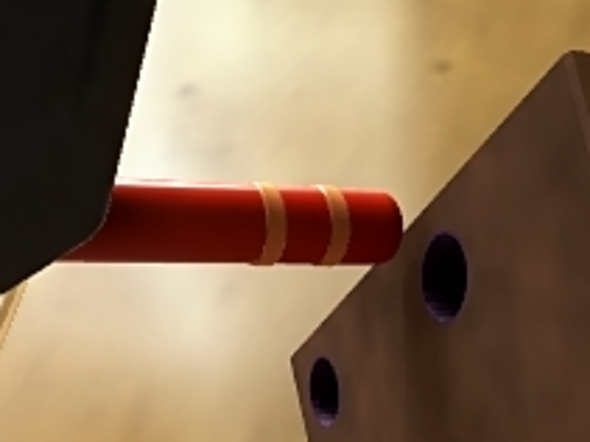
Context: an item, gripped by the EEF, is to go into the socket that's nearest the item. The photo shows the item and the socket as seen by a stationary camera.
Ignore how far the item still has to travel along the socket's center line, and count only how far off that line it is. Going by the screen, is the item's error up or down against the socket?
The error is up on the screen.
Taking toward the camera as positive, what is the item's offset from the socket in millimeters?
-7 mm
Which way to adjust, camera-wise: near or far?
Near.
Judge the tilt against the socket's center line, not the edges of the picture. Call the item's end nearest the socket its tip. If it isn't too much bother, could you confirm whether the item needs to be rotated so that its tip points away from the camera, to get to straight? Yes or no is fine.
No
